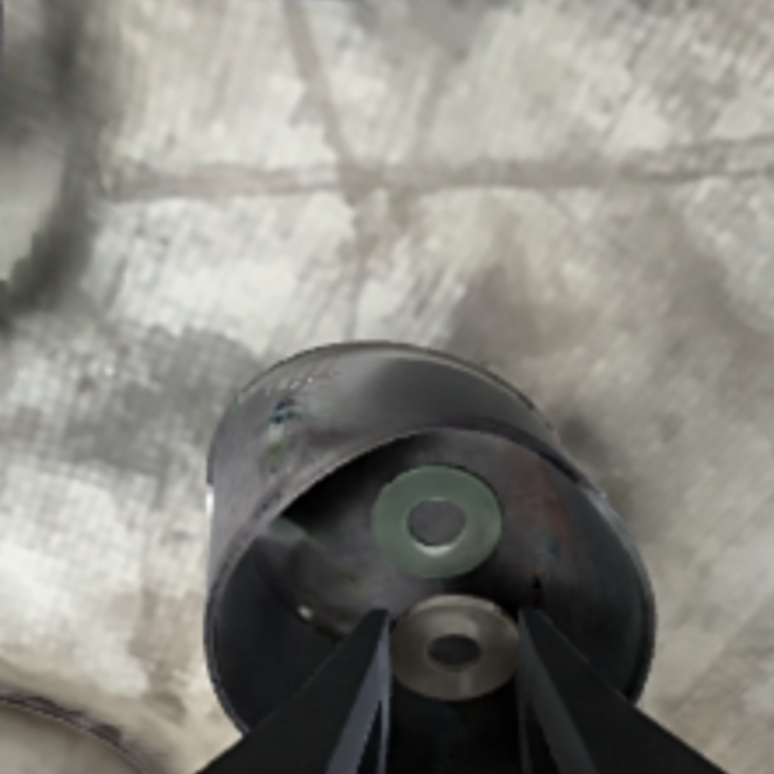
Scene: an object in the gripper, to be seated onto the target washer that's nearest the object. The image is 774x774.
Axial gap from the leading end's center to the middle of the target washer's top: 23.5 mm
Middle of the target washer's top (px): (438, 524)
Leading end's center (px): (453, 645)
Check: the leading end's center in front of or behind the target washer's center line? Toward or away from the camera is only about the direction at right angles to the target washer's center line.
Behind
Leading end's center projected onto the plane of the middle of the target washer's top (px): (450, 564)
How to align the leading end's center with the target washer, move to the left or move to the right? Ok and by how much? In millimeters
2.3 mm left
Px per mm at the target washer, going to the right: 5.0
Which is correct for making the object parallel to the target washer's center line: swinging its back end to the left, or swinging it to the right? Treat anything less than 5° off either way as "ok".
ok
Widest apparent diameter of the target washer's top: 133 px
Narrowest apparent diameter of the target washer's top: 113 px
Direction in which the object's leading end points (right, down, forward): [-0.02, -0.51, 0.86]
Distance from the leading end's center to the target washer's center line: 9.9 mm
